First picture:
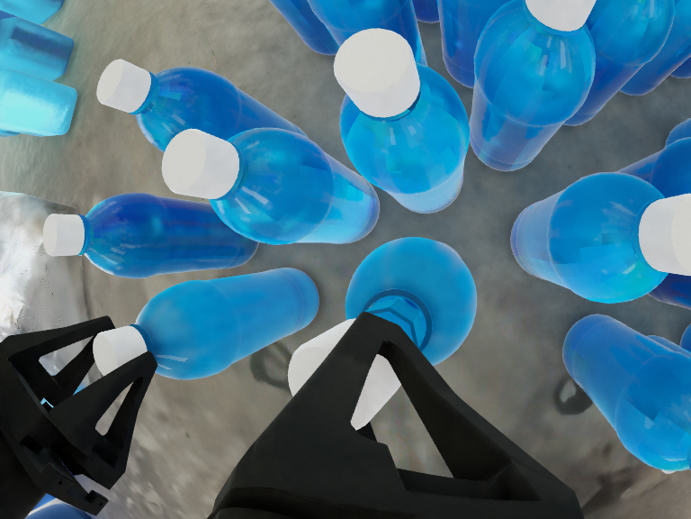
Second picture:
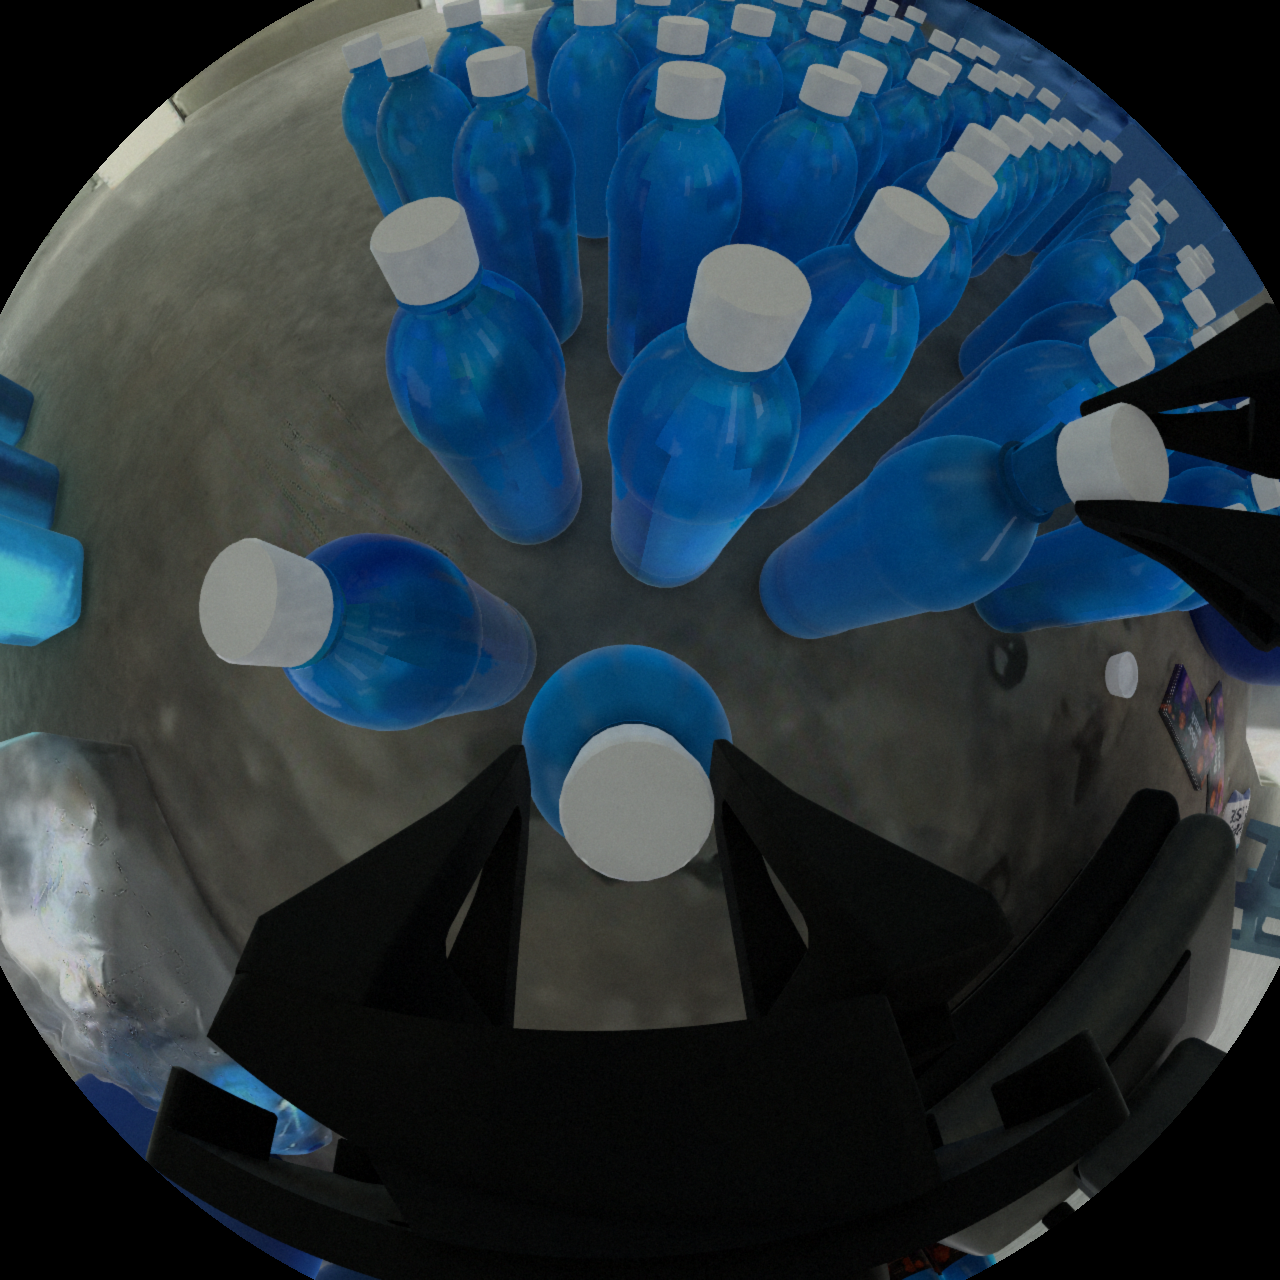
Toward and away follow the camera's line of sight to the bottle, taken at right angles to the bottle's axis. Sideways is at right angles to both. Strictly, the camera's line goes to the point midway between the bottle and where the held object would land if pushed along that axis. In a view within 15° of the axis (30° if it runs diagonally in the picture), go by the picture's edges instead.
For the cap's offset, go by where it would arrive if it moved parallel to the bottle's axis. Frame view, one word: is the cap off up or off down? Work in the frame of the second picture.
down
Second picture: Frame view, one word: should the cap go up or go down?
up
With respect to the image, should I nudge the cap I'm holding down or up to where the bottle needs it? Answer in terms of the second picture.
up
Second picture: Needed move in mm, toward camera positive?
-5.4 mm
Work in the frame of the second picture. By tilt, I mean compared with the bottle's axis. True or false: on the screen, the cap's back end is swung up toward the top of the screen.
False
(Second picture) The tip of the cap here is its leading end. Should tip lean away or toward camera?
toward
